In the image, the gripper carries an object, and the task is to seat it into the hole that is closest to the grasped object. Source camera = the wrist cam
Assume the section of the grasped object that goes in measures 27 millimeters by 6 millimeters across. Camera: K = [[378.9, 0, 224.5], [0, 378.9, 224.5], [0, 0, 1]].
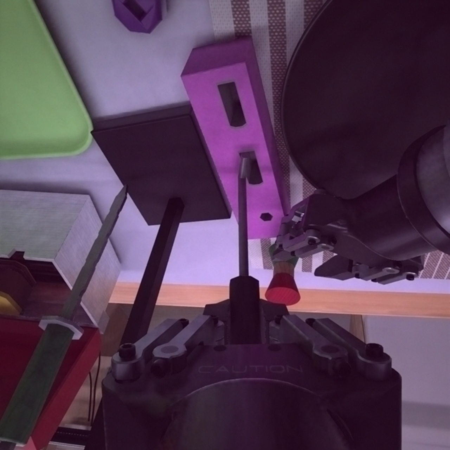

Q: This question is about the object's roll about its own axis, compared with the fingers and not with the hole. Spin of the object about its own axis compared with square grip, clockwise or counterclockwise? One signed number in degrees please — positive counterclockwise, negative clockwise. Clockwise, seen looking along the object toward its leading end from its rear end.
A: -6
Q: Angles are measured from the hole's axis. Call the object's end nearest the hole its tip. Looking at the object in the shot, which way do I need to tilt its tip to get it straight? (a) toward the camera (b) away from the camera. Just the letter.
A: b
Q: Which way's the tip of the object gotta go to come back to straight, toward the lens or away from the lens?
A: Away
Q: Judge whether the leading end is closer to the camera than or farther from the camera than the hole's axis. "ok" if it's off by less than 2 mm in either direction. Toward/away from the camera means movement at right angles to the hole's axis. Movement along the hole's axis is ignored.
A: closer
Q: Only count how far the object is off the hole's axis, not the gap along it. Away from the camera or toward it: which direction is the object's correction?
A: Away from the camera.
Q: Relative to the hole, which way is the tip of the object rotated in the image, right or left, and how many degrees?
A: Left, 8 degrees
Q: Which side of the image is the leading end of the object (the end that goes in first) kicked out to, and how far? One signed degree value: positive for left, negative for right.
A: 8°
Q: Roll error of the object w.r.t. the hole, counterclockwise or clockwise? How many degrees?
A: 21° clockwise
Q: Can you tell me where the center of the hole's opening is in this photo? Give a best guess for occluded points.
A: [251, 168]
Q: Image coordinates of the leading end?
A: [243, 165]
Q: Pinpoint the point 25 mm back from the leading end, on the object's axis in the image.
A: [243, 191]
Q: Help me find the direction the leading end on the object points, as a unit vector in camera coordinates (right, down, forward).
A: [0.01, -0.82, 0.57]
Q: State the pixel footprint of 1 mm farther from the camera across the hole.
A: 1.0
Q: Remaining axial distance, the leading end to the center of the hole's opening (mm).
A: 5.9 mm
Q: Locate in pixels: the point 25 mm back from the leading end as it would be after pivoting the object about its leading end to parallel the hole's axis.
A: [239, 188]
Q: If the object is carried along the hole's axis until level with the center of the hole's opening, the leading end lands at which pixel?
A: [244, 160]
